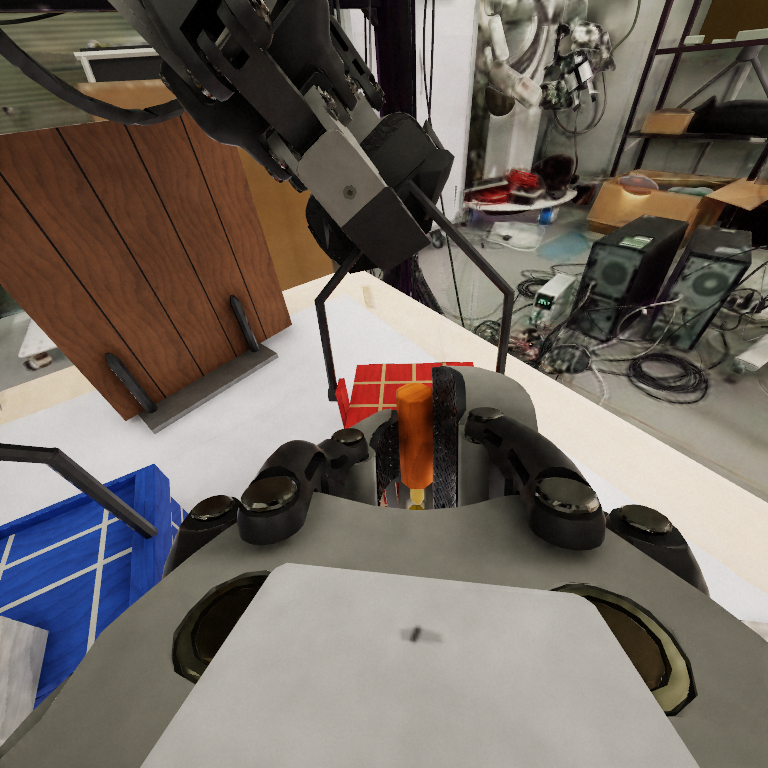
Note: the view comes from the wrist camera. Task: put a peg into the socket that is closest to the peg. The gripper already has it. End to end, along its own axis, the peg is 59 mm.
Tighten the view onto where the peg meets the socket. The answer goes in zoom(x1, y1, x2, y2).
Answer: zoom(360, 430, 460, 530)
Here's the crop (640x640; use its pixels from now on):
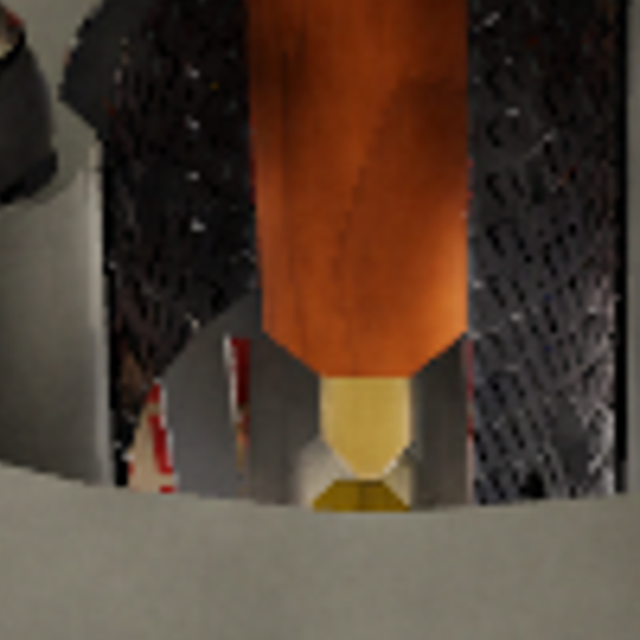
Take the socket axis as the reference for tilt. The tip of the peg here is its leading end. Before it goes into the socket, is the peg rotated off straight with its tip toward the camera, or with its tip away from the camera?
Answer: It's rotated with its tip toward the camera.
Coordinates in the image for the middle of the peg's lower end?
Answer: (368, 463)
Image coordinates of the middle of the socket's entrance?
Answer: (357, 484)
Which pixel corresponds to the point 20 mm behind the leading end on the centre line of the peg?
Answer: (362, 256)
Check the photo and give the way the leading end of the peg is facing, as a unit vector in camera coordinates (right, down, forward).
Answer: [0.07, 0.85, 0.51]
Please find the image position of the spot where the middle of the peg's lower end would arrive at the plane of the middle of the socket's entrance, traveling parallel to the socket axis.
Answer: (368, 477)
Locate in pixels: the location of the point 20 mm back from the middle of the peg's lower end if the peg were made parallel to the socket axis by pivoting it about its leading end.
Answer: (363, 307)
